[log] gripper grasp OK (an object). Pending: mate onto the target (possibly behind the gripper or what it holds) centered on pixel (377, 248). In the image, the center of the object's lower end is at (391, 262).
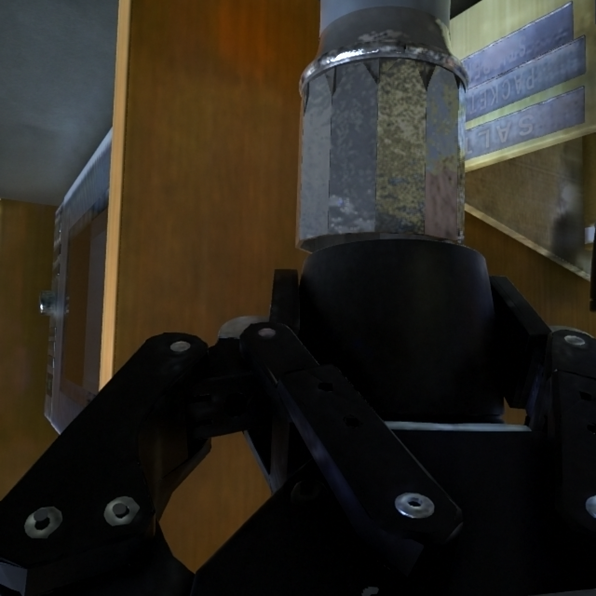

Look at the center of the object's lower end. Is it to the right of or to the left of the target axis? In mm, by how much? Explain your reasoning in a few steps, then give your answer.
Leading end at (391, 262), target at (377, 248)
Gap along the axis ≈ 5.2 mm
Pushed straight on, it lands at (392, 244)
Its miss has a component of 14.4 px right
Scale that way ≈ 3.43 px/mm
Offset = 14.4 / 3.43 = 4.2 mm
Final answer: 4.2 mm right

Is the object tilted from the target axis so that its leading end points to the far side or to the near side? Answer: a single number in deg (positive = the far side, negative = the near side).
+5

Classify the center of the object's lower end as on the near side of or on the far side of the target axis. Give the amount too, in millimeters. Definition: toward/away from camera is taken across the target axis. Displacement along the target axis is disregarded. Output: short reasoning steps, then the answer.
Leading end at (391, 262), target at (377, 248)
Gap along the axis ≈ 5.2 mm
Pushed straight on, it lands at (392, 244)
Its miss has a component of 4.4 px to the near side
Scale that way ≈ 0.59 px/mm
Offset = 4.4 / 0.59 = 7.5 mm
Final answer: 7.5 mm to the near side

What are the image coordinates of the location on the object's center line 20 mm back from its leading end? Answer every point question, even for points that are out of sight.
(392, 331)

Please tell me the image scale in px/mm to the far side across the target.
0.6

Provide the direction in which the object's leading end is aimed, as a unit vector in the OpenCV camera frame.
[0.02, -0.98, 0.17]

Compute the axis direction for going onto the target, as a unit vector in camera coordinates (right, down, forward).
[0.02, -1.00, 0.08]
